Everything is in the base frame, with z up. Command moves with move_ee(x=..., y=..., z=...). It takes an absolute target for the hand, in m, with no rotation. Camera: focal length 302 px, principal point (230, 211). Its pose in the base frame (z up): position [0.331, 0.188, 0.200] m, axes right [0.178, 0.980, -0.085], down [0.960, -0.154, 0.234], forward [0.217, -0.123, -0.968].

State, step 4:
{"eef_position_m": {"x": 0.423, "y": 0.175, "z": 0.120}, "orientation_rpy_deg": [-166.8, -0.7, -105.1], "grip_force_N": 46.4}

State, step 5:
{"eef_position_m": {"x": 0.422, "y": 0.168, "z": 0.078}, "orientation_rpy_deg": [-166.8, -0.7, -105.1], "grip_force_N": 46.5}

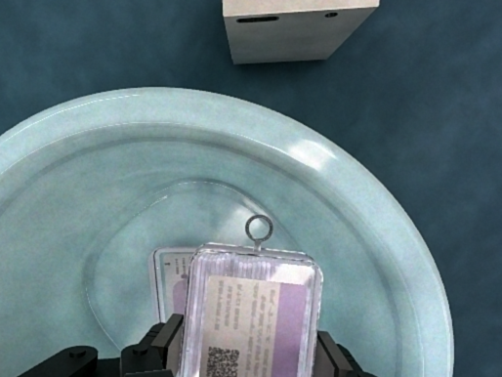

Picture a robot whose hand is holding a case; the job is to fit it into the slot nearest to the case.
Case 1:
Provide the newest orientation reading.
[-166.8, -0.7, -105.1]
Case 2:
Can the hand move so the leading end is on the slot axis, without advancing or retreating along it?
move_ee(x=0.422, y=0.168, z=0.079)
